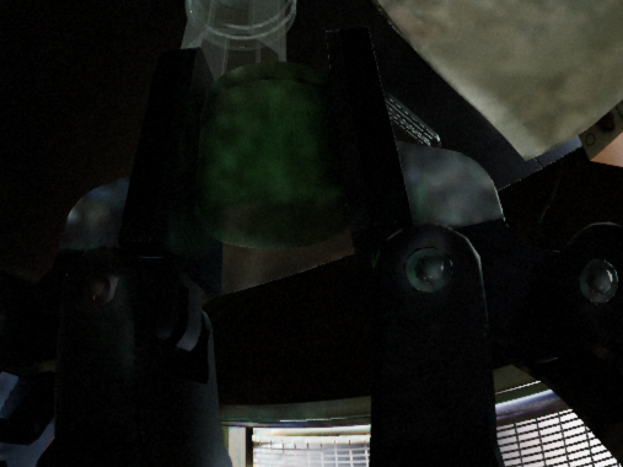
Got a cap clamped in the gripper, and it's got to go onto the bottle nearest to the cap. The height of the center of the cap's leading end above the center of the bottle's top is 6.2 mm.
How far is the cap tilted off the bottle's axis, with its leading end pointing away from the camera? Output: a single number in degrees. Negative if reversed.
-3
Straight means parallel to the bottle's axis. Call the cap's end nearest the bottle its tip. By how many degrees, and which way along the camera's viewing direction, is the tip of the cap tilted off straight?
3° toward the camera
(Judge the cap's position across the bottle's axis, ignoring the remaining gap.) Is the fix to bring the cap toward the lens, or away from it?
Toward the lens, 3.2 mm.
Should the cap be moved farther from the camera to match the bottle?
No
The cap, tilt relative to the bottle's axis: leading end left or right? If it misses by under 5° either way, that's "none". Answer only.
none
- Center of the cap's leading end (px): (273, 107)
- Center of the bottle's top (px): (234, 68)
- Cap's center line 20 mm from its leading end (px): (275, 210)
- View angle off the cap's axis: 53°
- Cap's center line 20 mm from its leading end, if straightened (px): (273, 206)
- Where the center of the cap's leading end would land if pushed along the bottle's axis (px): (273, 82)
